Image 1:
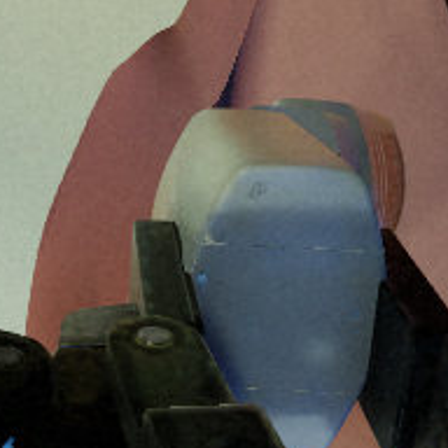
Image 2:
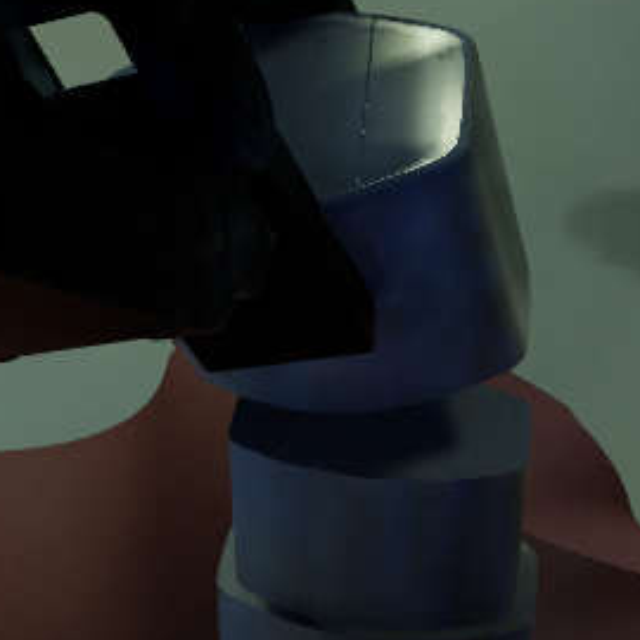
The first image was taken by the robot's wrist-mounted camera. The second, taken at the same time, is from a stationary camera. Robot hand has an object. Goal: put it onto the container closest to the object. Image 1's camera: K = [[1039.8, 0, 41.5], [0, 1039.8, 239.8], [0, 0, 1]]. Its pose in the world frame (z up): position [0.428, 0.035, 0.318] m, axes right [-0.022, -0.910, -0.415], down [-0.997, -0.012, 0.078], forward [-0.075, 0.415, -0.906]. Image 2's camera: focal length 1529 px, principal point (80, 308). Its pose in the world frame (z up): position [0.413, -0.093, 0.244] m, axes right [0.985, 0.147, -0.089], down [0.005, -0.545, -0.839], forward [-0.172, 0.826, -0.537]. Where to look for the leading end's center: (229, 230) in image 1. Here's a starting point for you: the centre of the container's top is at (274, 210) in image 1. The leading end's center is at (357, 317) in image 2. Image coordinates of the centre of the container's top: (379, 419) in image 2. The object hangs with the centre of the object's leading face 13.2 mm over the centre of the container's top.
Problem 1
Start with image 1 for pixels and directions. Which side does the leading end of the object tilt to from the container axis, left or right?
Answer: left

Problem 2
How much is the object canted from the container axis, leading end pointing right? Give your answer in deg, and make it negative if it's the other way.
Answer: -24

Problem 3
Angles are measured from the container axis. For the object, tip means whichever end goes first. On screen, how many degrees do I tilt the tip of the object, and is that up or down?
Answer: 13°, down

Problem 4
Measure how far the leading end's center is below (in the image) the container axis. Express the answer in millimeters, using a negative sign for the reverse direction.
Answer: 3.2

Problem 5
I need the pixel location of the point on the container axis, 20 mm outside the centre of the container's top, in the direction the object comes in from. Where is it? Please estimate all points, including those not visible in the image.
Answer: (250, 216)

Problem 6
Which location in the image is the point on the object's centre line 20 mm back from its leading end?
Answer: (250, 266)

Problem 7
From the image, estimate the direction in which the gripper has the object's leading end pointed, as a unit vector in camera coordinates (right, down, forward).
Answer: [0.00, -0.31, 0.95]

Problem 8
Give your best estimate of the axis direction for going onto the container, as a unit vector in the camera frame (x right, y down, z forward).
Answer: [0.42, -0.08, 0.91]

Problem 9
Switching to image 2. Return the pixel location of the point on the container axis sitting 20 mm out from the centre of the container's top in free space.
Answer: (381, 296)

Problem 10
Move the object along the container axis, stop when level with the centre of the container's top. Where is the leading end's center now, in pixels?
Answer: (356, 395)

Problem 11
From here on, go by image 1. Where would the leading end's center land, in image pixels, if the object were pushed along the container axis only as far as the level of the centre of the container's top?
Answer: (246, 225)
